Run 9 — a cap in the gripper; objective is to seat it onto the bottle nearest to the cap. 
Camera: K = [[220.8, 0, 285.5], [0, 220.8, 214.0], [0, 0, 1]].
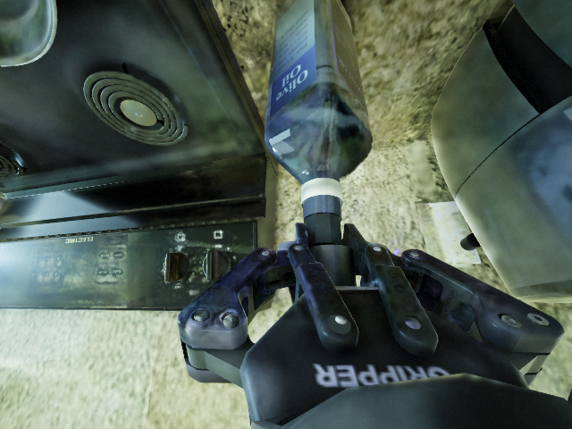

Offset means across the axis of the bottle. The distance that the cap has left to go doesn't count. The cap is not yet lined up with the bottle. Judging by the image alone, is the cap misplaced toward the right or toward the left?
Toward the right

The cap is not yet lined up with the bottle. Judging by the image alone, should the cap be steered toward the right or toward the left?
Toward the left
